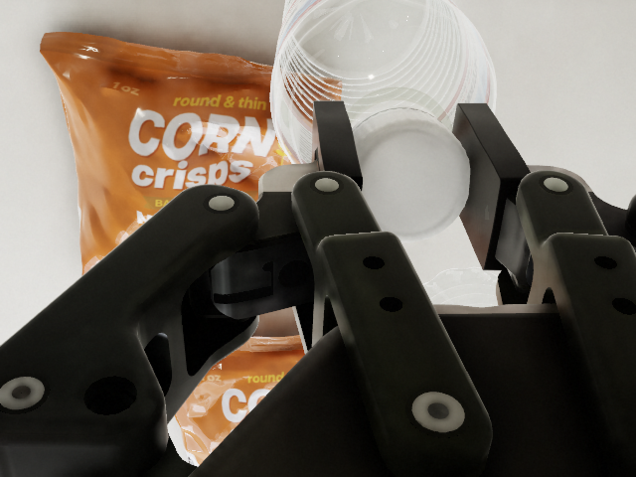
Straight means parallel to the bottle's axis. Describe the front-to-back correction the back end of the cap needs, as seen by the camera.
Leaning away from the camera
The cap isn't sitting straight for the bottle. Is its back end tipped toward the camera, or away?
Toward
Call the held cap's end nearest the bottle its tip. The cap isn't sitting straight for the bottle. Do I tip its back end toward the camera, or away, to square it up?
Away
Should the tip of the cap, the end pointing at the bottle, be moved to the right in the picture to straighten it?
Yes
